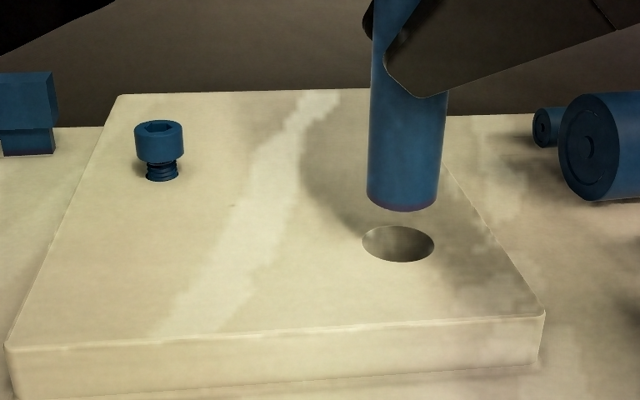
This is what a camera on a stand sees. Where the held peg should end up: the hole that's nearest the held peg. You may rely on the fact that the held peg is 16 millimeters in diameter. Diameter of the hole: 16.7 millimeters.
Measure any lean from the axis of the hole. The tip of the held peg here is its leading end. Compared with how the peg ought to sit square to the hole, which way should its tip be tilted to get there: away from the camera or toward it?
Toward it
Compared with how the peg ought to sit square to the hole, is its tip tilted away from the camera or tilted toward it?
Away from the camera
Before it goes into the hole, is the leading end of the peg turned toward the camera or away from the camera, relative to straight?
away
